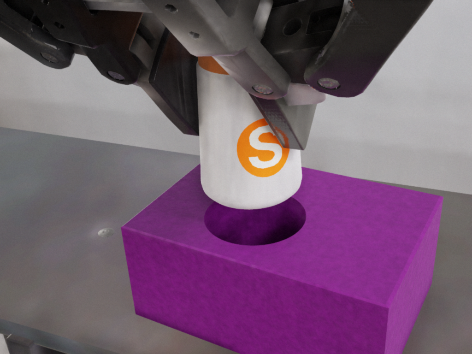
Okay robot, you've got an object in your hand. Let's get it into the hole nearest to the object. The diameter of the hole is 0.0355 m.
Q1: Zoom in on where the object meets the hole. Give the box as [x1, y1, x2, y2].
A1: [160, 60, 380, 280]
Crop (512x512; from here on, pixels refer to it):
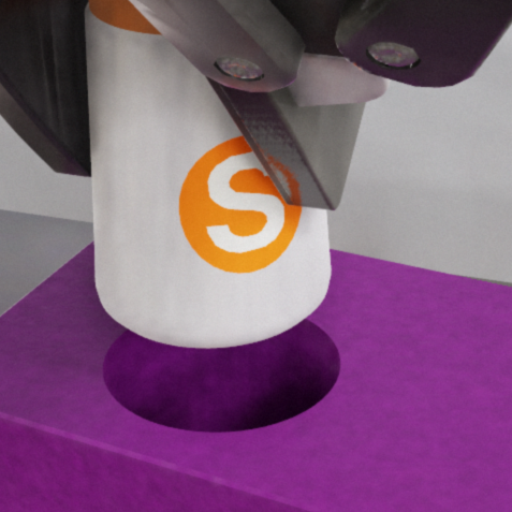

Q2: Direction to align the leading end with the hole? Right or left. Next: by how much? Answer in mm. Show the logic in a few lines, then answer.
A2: Leading end at (213, 293), hole at (221, 362)
Gap along the axis ≈ 9.3 mm
Pushed straight in, it lands at (216, 346)
Its miss has a component of 4.3 px left
Scale that way ≈ 6.62 px/mm
Offset = 4.3 / 6.62 = 0.6 mm
Answer: 0.6 mm right

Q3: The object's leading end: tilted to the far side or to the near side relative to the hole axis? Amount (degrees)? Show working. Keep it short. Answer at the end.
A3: Leading end at (213, 293)
30 mm back along its center line: (204, 108)
If it were straight, that would be at (205, 107)
The difference has a component of 0.8 px to the near side
At about 2.8 px/mm, that's 0.8 / 2.8 = 0.3 mm
Its top leans asin(0.3 / 30) = 1° that way, so its leading end points to the far side
Answer: 1 degree to the far side

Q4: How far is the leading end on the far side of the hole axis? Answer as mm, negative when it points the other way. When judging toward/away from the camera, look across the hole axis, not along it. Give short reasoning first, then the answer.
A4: Leading end at (213, 293), hole at (221, 362)
Gap along the axis ≈ 9.3 mm
Pushed straight in, it lands at (216, 346)
Its miss has a component of 16.4 px to the far side
Scale that way ≈ 3.57 px/mm
Offset = 16.4 / 3.57 = 4.6 mm
Answer: 4.6

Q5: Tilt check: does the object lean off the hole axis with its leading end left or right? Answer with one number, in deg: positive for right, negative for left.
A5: 0

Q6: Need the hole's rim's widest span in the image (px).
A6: 237

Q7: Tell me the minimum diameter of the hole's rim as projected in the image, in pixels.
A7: 129

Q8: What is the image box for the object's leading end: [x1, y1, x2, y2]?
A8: [103, 240, 325, 354]

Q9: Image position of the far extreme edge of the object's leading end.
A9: (211, 240)

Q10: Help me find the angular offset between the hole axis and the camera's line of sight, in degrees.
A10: 57

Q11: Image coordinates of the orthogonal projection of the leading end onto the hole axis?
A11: (218, 309)
